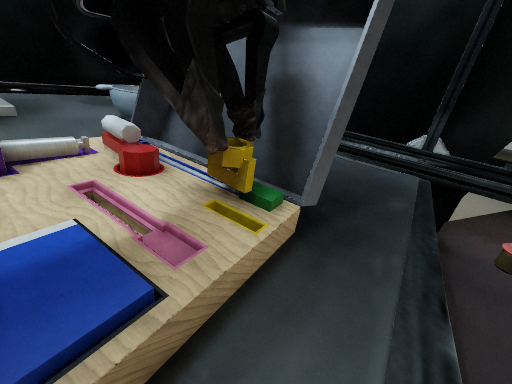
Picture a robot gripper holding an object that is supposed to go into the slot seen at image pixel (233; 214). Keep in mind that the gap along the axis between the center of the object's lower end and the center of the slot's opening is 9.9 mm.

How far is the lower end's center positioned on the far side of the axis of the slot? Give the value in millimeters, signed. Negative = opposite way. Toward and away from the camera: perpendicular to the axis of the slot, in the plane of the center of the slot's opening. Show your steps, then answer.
Lower end at (228, 182), slot at (233, 214)
Gap along the axis ≈ 9.9 mm
Pushed straight in, it lands at (226, 195)
Its miss has a component of 18.9 px to the far side
Scale that way ≈ 0.74 px/mm
Offset = 18.9 / 0.74 = 25.5 mm
So: 25.5
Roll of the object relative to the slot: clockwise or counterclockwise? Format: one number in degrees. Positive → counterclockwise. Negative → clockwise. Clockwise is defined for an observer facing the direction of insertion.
-5
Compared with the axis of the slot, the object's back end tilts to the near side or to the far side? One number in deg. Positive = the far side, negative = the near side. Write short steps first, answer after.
Lower end at (228, 182)
20 mm back along its center line: (231, 154)
If it were straight, that would be at (231, 154)
The difference has a component of 0.2 px to the near side
At about 0.46 px/mm, that's 0.2 / 0.46 = 0.4 mm
Its back end leans asin(0.4 / 20) = 1° that way, so its lower end points to the far side
So: -1
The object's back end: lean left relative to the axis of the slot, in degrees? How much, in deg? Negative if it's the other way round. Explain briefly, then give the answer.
Lower end at (228, 182)
20 mm back along its center line: (231, 154)
If it were straight, that would be at (231, 154)
The difference has a component of 0.2 px left
At about 1.56 px/mm, that's 0.2 / 1.56 = 0.1 mm
Its back end leans asin(0.1 / 20) = 0° that way
So: 0
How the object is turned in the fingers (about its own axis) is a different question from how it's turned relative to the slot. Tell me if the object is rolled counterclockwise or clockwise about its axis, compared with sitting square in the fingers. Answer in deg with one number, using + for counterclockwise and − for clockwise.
-6
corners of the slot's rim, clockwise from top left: (204, 205), (215, 200), (264, 224), (255, 231)
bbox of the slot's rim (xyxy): [204, 200, 264, 231]
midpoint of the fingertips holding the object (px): (233, 149)
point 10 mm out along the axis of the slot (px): (235, 200)
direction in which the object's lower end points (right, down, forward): [-0.14, 0.88, 0.44]
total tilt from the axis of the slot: 1°
